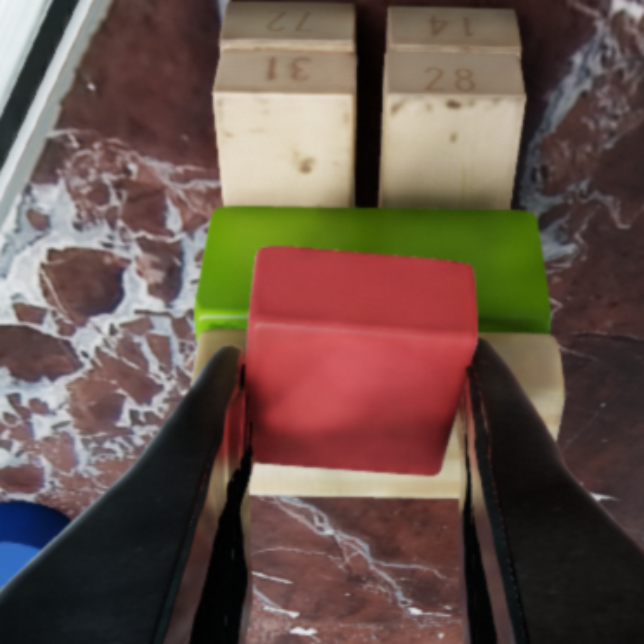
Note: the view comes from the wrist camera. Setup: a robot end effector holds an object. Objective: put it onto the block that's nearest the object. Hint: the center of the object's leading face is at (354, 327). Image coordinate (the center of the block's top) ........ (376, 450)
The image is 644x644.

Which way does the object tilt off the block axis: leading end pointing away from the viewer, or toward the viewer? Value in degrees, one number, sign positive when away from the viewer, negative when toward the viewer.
-0.7
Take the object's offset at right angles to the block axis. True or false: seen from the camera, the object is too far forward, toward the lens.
True
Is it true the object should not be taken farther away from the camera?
No
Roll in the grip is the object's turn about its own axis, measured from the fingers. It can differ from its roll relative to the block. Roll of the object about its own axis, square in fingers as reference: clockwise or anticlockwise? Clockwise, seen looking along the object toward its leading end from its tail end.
clockwise
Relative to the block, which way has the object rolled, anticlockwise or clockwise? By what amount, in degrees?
clockwise, 6.4 degrees
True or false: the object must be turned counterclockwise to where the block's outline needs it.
True
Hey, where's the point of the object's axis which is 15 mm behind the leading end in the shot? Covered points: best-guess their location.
(352, 406)
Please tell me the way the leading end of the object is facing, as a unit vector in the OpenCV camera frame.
[0.02, -0.72, 0.70]
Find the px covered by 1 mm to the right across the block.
6.0
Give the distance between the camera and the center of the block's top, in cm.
18.0 cm
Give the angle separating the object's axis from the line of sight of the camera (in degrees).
46.0 degrees
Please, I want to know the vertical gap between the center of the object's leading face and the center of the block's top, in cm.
0.1 cm
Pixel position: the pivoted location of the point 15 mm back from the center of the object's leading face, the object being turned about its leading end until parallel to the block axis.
(352, 405)
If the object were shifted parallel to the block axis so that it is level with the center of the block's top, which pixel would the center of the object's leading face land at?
(354, 323)
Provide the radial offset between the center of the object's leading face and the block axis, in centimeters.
3.0 cm
